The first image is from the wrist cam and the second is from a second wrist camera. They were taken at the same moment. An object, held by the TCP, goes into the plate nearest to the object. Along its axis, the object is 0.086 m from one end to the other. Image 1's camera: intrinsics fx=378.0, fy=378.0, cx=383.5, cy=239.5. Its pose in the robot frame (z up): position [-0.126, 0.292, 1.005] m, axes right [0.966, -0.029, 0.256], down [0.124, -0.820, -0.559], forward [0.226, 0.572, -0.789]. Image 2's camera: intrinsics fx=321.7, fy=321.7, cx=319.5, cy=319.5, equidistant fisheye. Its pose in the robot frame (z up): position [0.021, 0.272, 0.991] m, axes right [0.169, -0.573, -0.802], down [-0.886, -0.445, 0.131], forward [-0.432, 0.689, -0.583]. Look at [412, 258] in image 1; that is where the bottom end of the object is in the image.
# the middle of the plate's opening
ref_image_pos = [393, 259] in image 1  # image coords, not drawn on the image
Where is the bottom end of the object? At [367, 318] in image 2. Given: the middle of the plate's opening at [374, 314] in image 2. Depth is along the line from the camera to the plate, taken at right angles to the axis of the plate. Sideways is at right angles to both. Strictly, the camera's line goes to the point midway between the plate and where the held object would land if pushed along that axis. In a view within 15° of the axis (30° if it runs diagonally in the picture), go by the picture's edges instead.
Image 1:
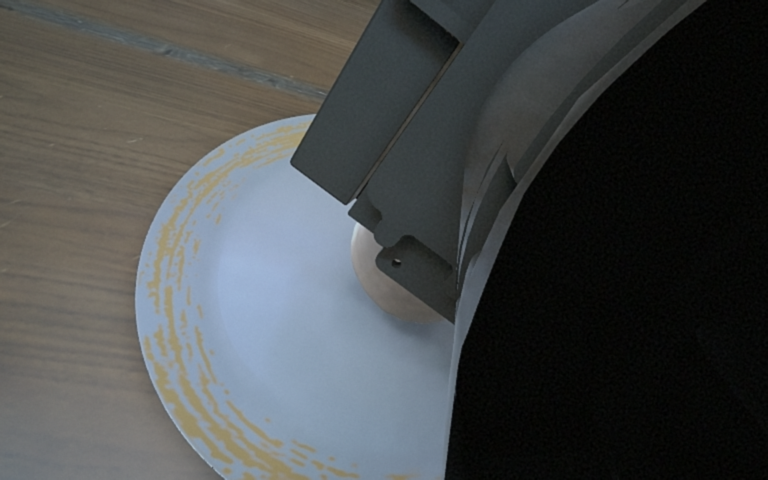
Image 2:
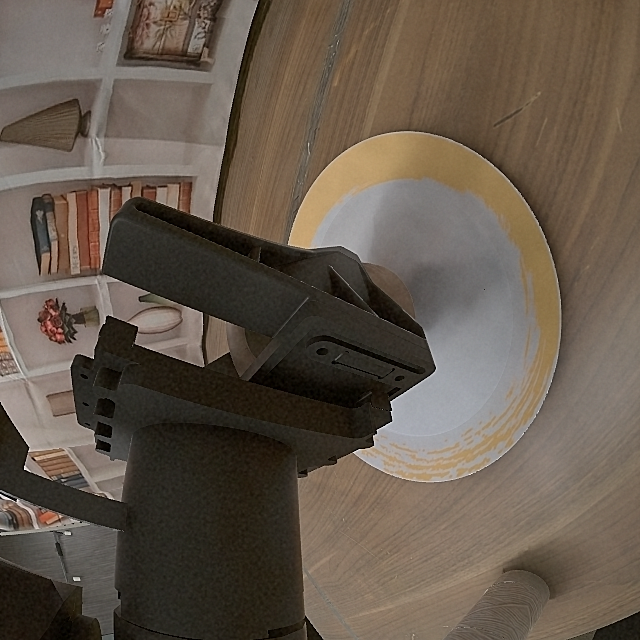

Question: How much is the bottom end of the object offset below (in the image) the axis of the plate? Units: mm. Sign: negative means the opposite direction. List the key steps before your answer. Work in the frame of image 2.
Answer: Leading end at [367, 318], plate at [374, 314]
Gap along the axis ≈ 19.0 mm
Pushed straight in, it lands at [387, 315]
Its miss has a component of 2.8 px down in the image
Scale that way ≈ 1.41 px/mm
Offset = 2.8 / 1.41 = 2.0 mm
So: 2.0
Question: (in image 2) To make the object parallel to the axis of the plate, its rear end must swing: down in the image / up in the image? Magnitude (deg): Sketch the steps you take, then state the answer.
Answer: Leading end at [367, 318]
10 mm back along its center line: [358, 319]
If it were straight, that would be at [356, 320]
The difference has a component of 0.6 px up in the image
At about 1.58 px/mm, that's 0.6 / 1.58 = 0.4 mm
Its rear end leans asin(0.4 / 10) = 2° that way, so its leading end points down in the image
So: 2° down
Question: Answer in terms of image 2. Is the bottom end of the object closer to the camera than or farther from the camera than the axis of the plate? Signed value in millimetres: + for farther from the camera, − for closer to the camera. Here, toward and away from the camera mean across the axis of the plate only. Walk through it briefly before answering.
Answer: Image 2: leading end at [367, 318], plate at [374, 314]
Image 1: leading end at [412, 258], plate at [393, 259]
Let g be the gap along the axis, d the offset away from image 2's camera, and s the offset downward in image 2
s ≈ 2.0 mm
In image 2 it looks 5.0 mm out along the axis: 0.7 g + 0.71 d = 5.0
In image 1 it looks 9.0 mm across the axis (right is positive): -0.86 d - 0.51 s = 9.0
Solving: g = 19.0 mm, d = -11.7 mm
So: -11.7
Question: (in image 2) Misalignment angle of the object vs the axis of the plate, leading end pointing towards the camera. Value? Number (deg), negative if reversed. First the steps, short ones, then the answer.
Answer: If it were straight, the object would be seen about 46° from end-on
It's seen about 35° from end-on
Its rear end leans 46 - 35 = 11° closer to the camera, so its leading end points farther from the camera
So: -11
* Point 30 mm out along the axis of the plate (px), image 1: [409, 229]
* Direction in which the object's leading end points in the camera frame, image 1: [-0.39, 0.42, 0.82]
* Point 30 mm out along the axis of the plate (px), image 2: [343, 319]
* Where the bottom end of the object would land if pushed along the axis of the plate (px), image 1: [402, 275]
